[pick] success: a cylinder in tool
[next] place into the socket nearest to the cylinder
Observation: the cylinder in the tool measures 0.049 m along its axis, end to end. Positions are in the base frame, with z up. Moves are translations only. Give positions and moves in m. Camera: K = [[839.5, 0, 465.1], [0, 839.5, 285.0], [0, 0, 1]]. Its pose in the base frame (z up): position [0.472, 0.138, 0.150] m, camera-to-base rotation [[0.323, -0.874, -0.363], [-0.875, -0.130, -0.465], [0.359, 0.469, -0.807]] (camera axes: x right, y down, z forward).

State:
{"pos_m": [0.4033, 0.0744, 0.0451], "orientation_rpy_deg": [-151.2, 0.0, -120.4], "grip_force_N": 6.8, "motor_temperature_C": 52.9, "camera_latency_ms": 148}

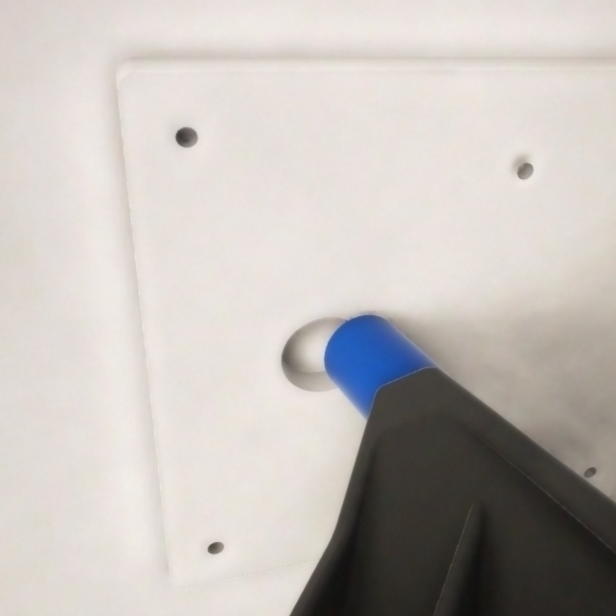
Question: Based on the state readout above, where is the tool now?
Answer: [0.4033, 0.0744, 0.0451]
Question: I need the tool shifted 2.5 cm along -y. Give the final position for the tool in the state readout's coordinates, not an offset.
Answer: [0.4033, 0.0494, 0.0451]
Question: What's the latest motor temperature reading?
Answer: 52.9 C
